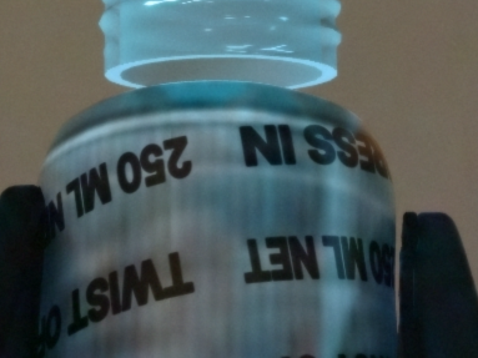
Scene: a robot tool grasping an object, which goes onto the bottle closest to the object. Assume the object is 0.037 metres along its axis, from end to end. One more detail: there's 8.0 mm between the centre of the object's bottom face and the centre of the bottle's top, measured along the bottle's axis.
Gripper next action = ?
Tilt the object's back end 16.1 degrees further from the camera, pivoting on its leading end. Shift the object 7.4 mm further from the camera. Then slide it straight on.

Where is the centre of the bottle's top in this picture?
(221, 75)

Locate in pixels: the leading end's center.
(214, 146)

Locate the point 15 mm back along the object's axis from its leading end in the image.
(215, 304)

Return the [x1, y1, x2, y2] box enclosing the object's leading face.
[50, 75, 379, 205]

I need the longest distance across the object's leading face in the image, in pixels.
330 px

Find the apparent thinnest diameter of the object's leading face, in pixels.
130 px

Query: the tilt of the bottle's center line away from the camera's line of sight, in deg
80.5 degrees

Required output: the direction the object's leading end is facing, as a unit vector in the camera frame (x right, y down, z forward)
[0.01, -0.83, 0.55]

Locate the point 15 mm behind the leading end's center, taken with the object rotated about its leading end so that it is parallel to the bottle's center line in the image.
(216, 312)

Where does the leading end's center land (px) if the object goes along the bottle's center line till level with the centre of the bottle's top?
(213, 62)
